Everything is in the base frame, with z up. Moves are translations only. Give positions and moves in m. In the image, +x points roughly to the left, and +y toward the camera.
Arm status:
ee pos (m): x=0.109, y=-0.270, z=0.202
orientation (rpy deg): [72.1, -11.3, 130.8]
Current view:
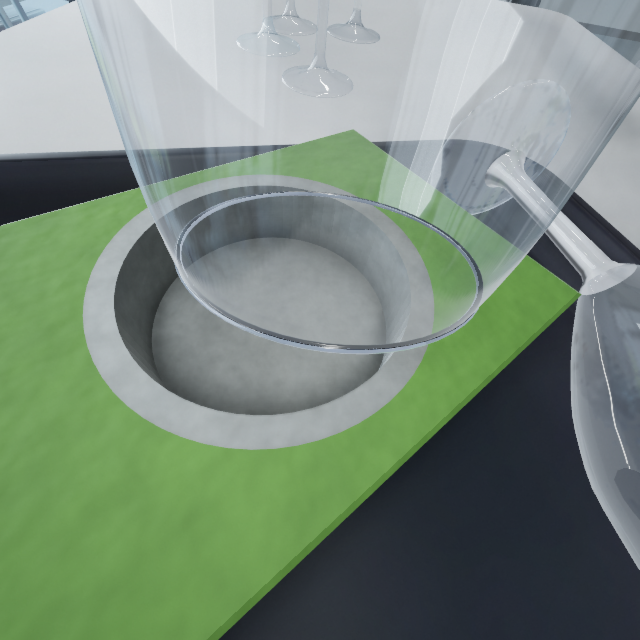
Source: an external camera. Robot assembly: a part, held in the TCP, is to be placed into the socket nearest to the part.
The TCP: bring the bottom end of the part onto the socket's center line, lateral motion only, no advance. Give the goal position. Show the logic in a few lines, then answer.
Now at x=0.109, y=-0.270, z=0.202
Move by x=0.015, y=-0.002, z=0.000
x: 0.109 + 0.015 = 0.124
y: -0.270 - 0.002 = -0.272
z: 0.202 + 0.000 = 0.202
=> x=0.124, y=-0.272, z=0.202
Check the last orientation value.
[72.1, -11.3, 130.8]
